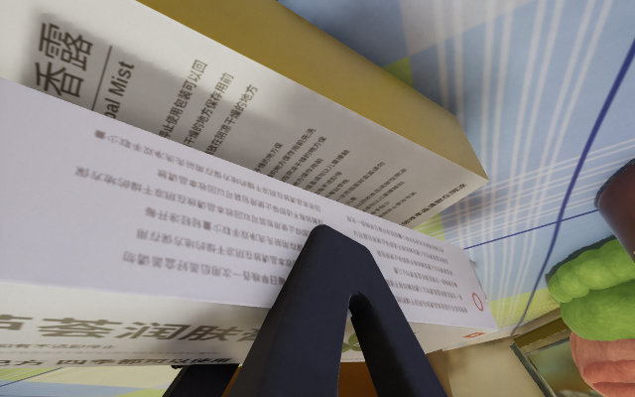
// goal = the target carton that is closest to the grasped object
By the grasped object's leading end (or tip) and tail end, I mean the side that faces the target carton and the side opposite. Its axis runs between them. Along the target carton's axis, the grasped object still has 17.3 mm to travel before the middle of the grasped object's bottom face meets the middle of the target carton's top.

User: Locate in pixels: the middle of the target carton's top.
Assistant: (258, 173)

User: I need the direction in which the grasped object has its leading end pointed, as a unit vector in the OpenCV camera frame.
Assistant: [-0.16, -0.82, 0.56]

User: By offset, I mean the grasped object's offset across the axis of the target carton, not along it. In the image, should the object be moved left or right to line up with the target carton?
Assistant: Left

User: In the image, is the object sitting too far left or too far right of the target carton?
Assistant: Right

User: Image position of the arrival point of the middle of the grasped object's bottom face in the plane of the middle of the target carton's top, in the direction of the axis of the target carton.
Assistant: (274, 179)

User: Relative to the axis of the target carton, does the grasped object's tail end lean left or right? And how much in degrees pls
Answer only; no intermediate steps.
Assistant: 1° right

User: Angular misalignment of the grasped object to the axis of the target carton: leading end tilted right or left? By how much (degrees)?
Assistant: 1° left

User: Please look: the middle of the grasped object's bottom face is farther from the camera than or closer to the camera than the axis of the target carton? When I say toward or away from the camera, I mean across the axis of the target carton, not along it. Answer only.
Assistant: farther

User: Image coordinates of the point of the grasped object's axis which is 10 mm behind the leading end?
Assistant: (284, 269)
